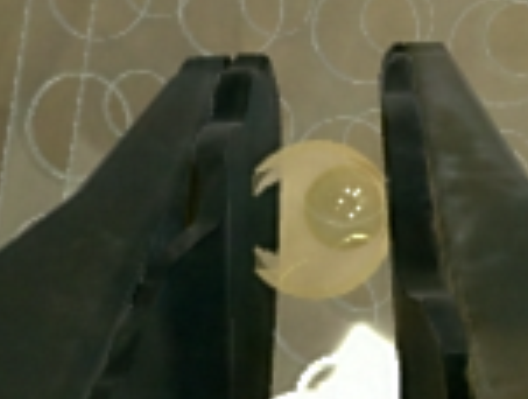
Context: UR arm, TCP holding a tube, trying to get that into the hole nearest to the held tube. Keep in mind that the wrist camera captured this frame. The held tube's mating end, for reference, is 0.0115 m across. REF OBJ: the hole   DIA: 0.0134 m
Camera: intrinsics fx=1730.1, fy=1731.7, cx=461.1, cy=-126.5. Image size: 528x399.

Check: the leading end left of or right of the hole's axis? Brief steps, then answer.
Leading end at (346, 206), hole at (344, 171)
Gap along the axis ≈ 17.2 mm
Pushed straight in, it lands at (371, 185)
Its miss has a component of 27.8 px right
Scale that way ≈ 7.6 px/mm
Offset = 27.8 / 7.6 = 3.7 mm
So: right
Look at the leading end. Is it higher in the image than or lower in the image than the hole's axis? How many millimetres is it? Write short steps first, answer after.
Leading end at (346, 206), hole at (344, 171)
Gap along the axis ≈ 17.2 mm
Pushed straight in, it lands at (371, 185)
Its miss has a component of 14.0 px down in the image
Scale that way ≈ 7.77 px/mm
Offset = 14.0 / 7.77 = 1.8 mm
So: lower, 1.8 mm
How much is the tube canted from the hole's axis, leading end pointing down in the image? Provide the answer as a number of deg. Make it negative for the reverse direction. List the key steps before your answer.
Leading end at (346, 206)
50 mm back along its center line: (329, 213)
If it were straight, that would be at (241, 293)
The difference has a component of 79.1 px up in the image
At about 11.07 px/mm, that's 79.1 / 11.07 = 7.1 mm
Its back end leans asin(7.1 / 50) = 8° that way, so its leading end points down in the image
So: 8
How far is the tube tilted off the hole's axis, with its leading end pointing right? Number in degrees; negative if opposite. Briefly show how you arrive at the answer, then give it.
Leading end at (346, 206)
50 mm back along its center line: (329, 213)
If it were straight, that would be at (241, 293)
The difference has a component of 85.0 px right
At about 10.77 px/mm, that's 85.0 / 10.77 = 7.9 mm
Its back end leans asin(7.9 / 50) = 9° that way, so its leading end points left
So: -9
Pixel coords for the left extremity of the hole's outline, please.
(292, 170)
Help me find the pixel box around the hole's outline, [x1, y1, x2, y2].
[293, 118, 394, 224]
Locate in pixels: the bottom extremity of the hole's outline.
(344, 224)
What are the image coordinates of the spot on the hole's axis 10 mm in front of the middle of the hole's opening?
(328, 182)
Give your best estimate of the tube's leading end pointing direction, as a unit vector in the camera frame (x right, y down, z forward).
[-0.03, 0.18, 0.98]
